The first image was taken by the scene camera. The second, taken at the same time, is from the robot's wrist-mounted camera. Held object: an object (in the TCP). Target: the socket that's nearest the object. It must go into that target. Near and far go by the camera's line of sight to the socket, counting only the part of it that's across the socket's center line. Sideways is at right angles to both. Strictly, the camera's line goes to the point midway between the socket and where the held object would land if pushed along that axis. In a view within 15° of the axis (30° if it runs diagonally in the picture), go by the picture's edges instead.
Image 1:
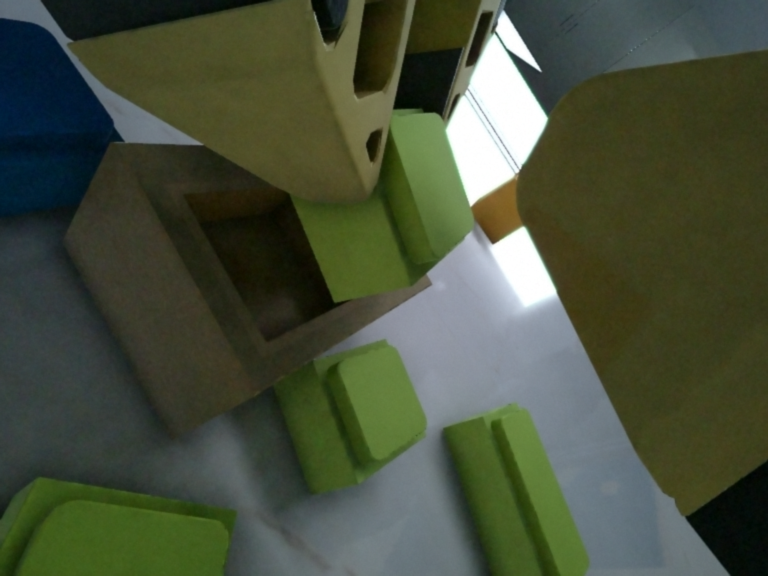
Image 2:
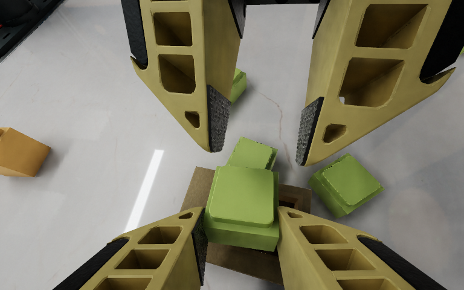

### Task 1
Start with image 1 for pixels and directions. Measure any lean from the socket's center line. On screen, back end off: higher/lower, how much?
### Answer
Lower, 15°
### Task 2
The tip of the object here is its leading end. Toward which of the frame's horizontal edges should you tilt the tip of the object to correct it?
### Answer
Toward the bottom edge
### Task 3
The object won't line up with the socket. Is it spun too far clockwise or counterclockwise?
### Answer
It's spun 7° too far counterclockwise.
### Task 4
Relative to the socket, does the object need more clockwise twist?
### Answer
Yes.
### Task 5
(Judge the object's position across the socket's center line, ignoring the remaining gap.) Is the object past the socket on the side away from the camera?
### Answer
Yes
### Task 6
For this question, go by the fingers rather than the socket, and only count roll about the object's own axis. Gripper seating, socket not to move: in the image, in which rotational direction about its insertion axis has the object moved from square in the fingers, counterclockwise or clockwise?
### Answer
Clockwise
